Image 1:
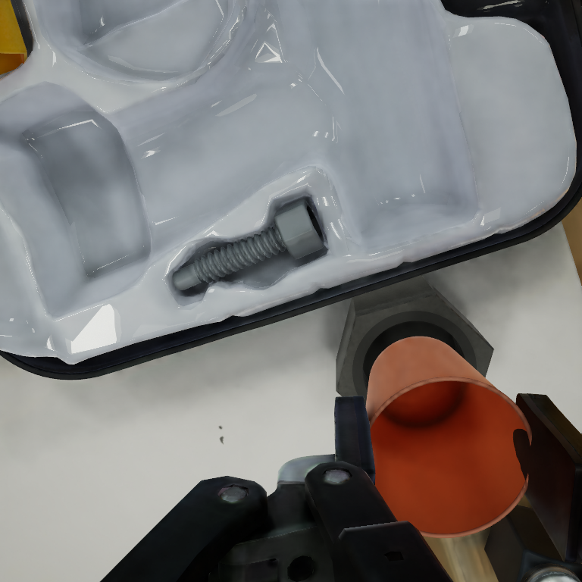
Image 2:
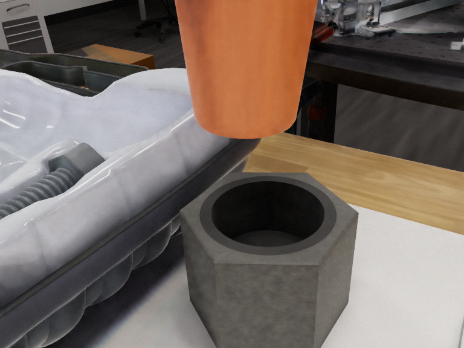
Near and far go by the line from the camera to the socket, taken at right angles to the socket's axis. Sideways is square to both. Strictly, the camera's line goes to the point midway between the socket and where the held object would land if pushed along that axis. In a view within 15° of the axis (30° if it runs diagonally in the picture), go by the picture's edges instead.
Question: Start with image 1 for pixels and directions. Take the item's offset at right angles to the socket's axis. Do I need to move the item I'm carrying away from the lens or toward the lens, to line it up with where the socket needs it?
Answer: I need to move it away from the lens.

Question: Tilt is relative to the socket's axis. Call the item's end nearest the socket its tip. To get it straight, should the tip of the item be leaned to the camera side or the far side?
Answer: Lean it 2° to the far side.
